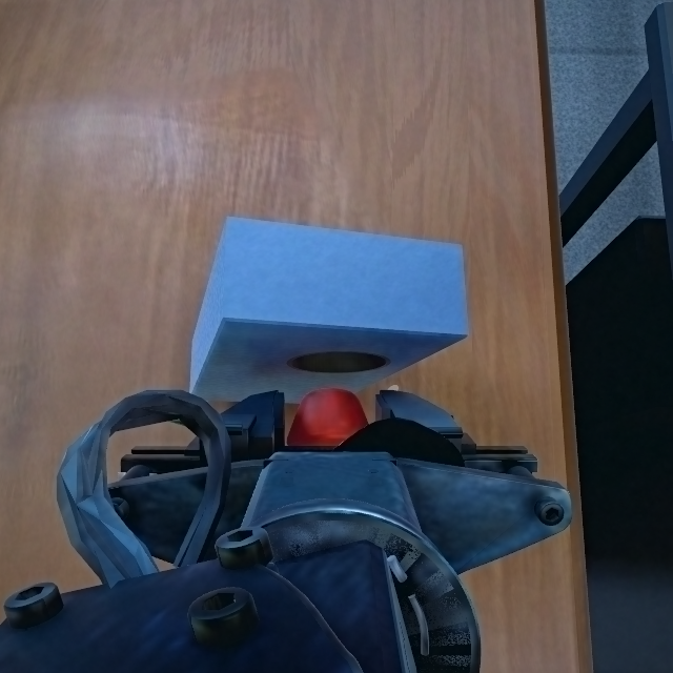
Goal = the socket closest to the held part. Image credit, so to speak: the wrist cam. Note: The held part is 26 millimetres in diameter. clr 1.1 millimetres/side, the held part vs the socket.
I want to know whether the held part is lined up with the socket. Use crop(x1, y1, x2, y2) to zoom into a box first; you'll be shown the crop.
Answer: crop(250, 320, 420, 490)
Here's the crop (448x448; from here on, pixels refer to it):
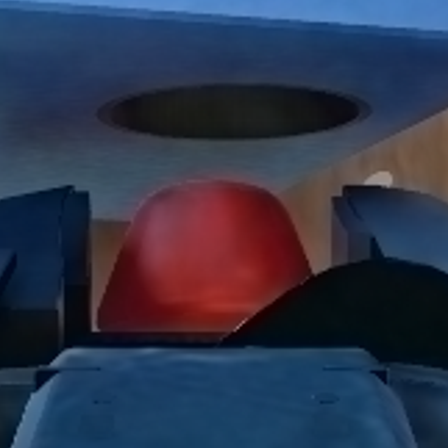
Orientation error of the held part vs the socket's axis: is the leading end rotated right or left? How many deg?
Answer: 0 deg
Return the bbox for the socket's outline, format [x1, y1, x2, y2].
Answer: [107, 85, 360, 139]
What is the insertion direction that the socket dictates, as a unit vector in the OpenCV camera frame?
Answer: [-0.01, -0.97, 0.26]
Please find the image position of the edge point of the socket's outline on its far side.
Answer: (233, 139)
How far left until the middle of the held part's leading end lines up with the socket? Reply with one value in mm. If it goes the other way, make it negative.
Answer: -2.6
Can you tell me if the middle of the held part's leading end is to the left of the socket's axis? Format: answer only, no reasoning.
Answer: yes
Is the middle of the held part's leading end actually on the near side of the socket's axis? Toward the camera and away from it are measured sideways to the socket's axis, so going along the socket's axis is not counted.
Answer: no
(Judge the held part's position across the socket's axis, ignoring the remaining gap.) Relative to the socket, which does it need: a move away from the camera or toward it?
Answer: toward
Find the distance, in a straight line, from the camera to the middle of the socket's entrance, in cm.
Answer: 17.4 cm
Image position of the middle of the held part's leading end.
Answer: (211, 187)
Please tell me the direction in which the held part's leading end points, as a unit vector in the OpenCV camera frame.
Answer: [-0.01, -0.94, 0.34]
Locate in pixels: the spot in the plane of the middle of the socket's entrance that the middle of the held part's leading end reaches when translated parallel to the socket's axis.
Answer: (211, 129)
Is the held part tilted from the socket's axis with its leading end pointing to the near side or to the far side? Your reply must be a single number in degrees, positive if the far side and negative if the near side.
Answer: 5
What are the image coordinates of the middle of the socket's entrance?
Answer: (233, 114)
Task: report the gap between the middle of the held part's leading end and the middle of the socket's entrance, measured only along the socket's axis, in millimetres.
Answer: 6.9
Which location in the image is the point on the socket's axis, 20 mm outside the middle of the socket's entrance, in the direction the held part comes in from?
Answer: (236, 293)
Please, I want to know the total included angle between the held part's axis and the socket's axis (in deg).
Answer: 5
